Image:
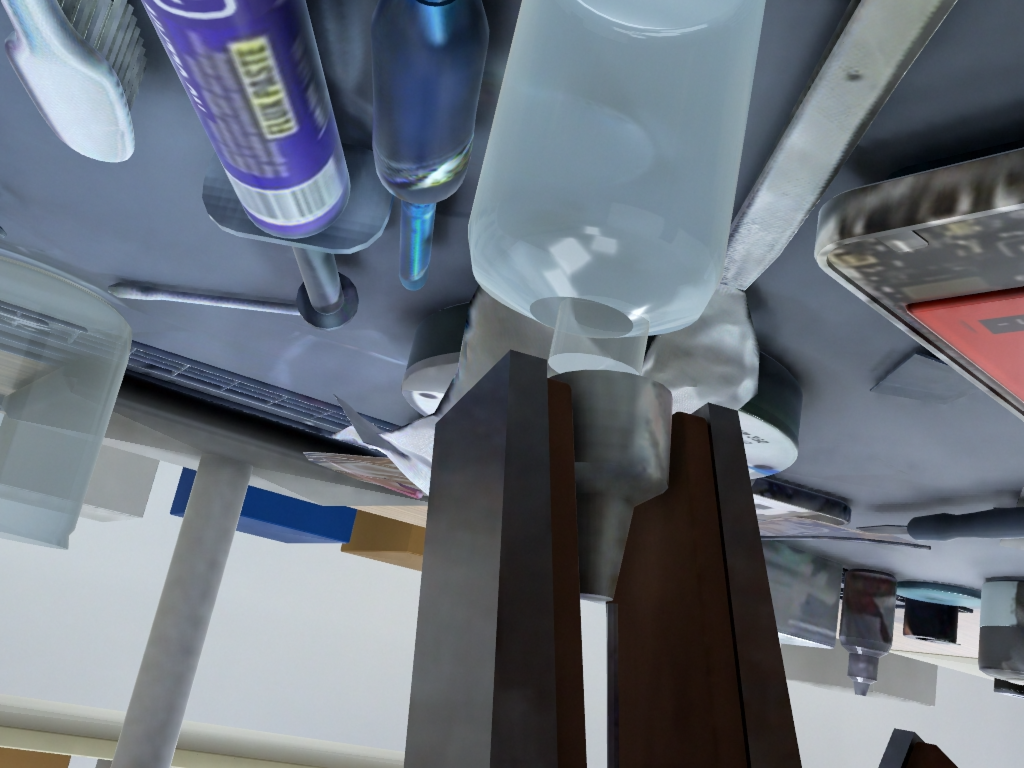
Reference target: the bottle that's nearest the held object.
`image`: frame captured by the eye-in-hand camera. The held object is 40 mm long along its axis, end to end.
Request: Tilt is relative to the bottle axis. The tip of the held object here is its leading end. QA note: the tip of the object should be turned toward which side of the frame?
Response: Right

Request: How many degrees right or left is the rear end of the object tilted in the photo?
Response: 5.0° right.

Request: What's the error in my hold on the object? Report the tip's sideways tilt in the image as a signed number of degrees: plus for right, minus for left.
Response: -5.0°

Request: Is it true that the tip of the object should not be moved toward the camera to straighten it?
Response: No

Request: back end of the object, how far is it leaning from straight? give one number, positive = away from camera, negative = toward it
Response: -3.8°

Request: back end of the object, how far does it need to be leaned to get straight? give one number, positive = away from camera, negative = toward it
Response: +3.8°

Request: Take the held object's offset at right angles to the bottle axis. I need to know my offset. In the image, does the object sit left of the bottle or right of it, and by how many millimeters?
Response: Right of it, 1.6 mm

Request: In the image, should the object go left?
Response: Yes

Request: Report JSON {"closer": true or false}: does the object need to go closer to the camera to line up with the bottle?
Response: {"closer": false}

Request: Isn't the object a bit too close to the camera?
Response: Yes
